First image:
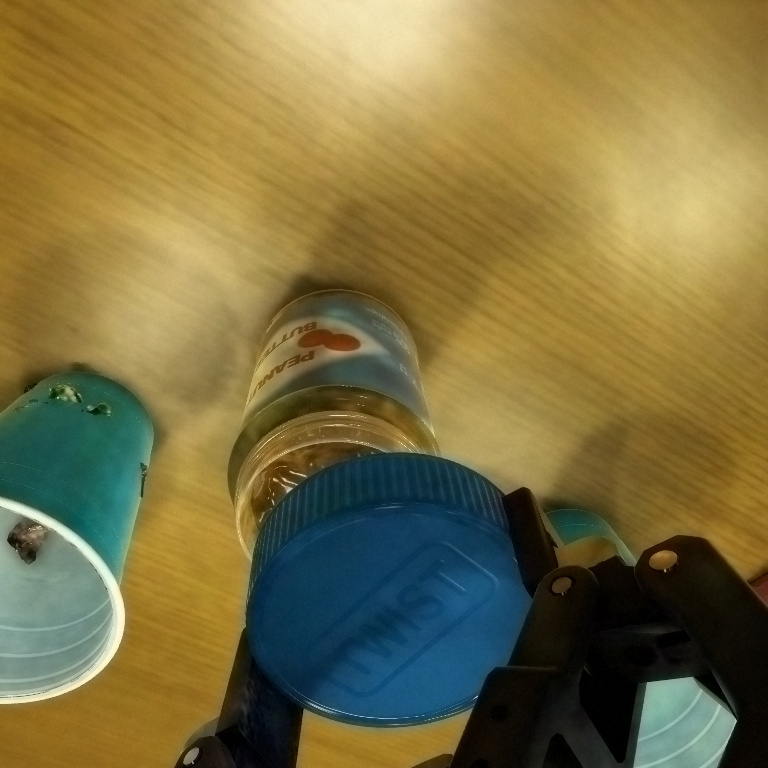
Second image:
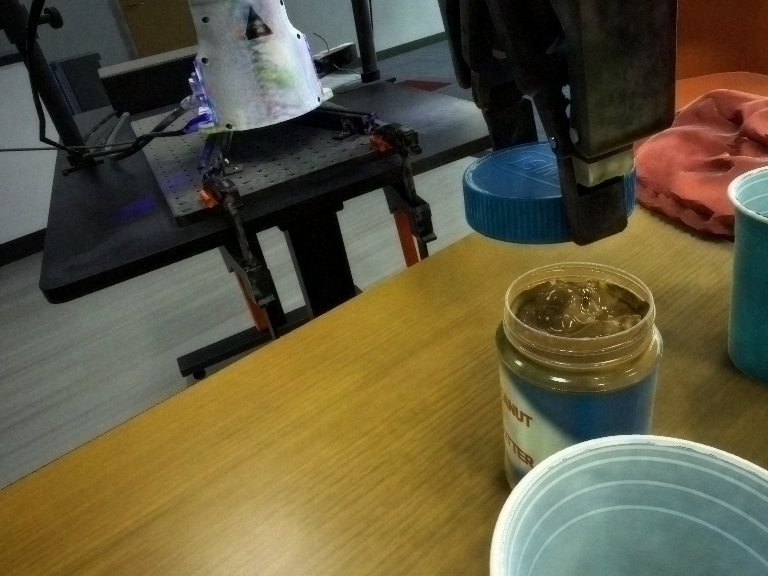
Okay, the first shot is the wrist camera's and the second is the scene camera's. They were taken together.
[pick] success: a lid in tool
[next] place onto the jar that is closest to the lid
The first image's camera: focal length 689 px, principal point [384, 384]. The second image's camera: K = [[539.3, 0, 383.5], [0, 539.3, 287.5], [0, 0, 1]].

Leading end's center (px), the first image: [392, 570]
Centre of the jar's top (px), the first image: [336, 524]
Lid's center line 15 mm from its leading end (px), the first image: [396, 612]
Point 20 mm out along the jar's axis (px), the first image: [336, 567]
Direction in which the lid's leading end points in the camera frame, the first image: [-0.06, -0.44, 0.90]
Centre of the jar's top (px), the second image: [576, 296]
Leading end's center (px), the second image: [546, 207]
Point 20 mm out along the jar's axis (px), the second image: [577, 258]
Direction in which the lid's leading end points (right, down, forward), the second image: [0.18, 0.84, 0.51]
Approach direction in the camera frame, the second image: [0.17, 0.84, 0.52]
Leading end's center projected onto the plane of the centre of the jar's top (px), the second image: [547, 278]
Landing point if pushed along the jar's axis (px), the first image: [384, 485]
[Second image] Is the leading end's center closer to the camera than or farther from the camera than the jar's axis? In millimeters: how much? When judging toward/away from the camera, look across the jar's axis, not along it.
Farther, 16.2 mm
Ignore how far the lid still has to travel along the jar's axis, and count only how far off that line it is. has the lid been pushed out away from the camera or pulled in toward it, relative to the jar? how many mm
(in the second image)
pushed out away from the camera, 16.2 mm
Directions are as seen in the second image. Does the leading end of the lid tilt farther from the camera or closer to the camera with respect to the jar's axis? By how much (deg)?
Closer, 0.4 deg
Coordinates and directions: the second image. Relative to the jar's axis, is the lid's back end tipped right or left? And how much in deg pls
Left, 1.0 deg
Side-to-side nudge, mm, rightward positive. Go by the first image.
-15.3 mm
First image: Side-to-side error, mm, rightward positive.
15.3 mm
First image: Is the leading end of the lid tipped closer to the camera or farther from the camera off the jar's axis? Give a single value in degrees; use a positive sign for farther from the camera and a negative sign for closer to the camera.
1.0
